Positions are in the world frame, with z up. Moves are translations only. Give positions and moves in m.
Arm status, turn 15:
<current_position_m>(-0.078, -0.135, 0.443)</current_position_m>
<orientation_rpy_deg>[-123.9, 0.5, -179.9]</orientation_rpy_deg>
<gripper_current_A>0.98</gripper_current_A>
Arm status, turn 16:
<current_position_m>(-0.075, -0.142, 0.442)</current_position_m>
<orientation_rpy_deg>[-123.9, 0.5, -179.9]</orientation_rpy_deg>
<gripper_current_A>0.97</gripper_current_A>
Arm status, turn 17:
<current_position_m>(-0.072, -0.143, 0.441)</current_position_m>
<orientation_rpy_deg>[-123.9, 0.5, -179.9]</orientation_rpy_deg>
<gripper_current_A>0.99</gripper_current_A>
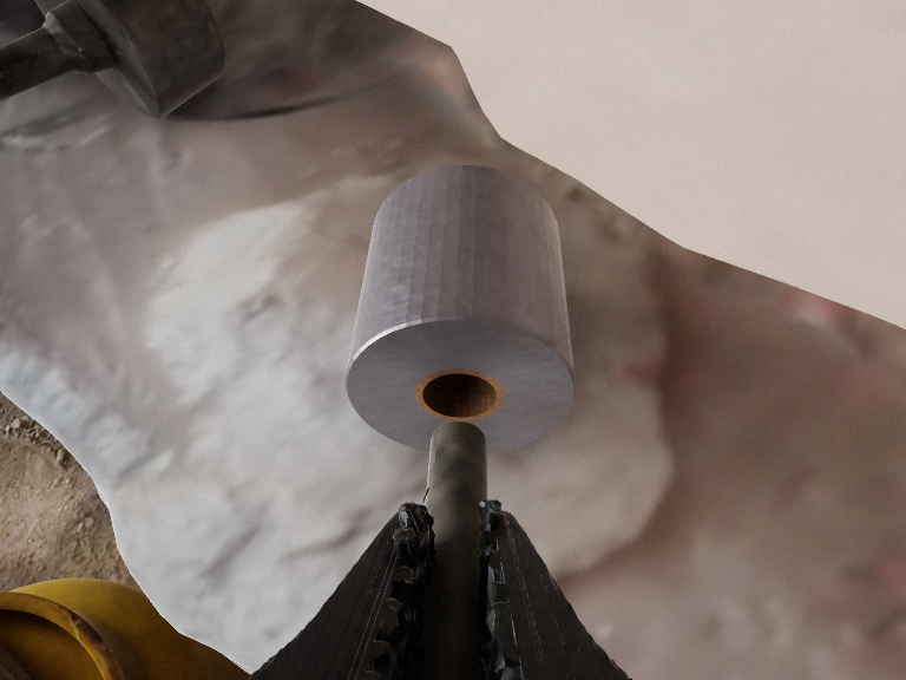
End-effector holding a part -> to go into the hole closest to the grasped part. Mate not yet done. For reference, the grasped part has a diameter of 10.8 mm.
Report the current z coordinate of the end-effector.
0.441 m
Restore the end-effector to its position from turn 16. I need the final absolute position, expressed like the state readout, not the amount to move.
(-0.075, -0.142, 0.442)
